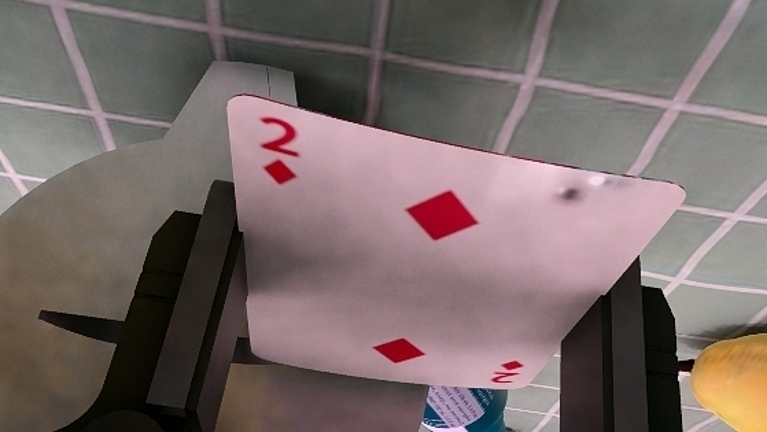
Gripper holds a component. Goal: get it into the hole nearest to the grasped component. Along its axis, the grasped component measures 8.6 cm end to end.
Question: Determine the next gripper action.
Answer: Shift the component 40.5 mm to the left and 14.0 mm further from the camera. Then guide it straight in.
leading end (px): (389, 376)
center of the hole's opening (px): (185, 343)
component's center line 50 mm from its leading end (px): (422, 273)
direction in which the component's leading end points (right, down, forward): [-0.15, 0.52, 0.84]
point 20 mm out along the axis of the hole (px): (170, 308)
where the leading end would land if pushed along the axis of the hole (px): (388, 381)
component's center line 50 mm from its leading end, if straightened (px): (415, 282)
